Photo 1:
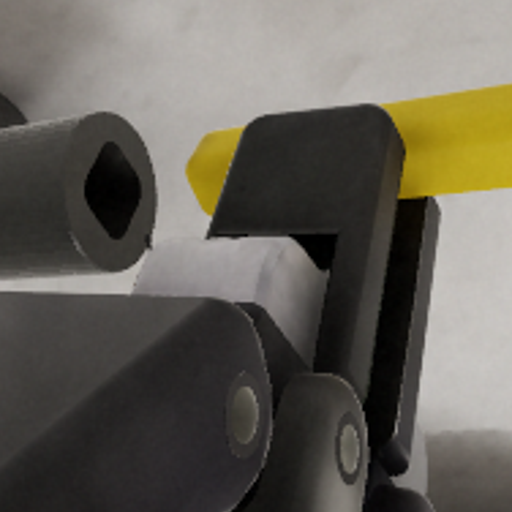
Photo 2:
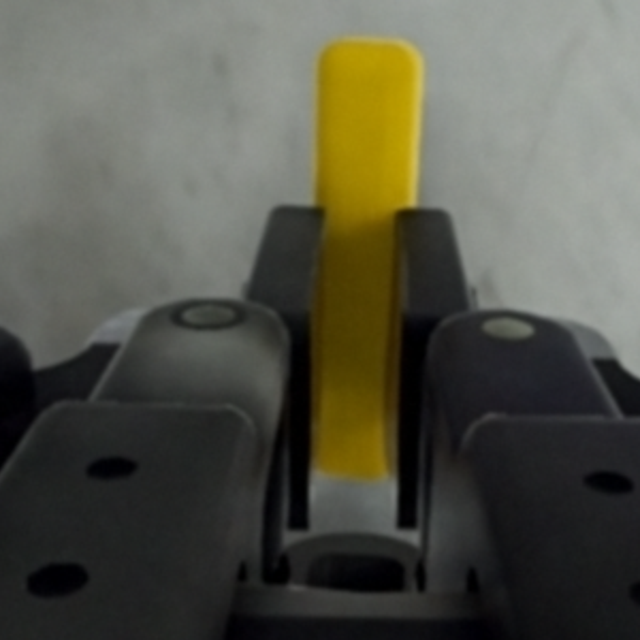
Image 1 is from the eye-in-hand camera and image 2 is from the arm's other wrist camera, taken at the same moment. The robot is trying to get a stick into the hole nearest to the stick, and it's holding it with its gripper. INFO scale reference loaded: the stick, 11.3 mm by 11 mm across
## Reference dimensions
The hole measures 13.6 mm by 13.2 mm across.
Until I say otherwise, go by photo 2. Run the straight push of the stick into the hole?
Not yet. Roll the stick 8.0 degrees counterclockwise, as seen from its back end. Then guide it straight in.

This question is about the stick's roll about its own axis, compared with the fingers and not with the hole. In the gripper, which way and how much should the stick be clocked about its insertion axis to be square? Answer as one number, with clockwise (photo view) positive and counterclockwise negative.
-12.8°

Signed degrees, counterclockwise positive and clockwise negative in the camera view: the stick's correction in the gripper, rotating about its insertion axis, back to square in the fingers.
12.8°
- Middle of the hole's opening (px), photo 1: [114, 189]
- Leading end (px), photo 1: [200, 175]
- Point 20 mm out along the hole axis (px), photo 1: [219, 176]
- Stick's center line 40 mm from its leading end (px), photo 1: [460, 141]
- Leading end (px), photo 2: [355, 467]
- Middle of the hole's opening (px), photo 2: [355, 580]
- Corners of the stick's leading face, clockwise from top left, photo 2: [327, 446], [402, 455], [386, 490], [306, 479]
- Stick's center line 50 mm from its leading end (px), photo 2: [370, 65]
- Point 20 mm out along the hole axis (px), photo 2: [360, 445]
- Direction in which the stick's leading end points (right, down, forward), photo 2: [-0.04, 0.94, 0.34]
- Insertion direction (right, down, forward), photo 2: [-0.04, 0.94, 0.35]
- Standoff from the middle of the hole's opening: 16.8 mm
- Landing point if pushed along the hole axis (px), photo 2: [352, 579]
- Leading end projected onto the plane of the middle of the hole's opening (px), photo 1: [113, 186]
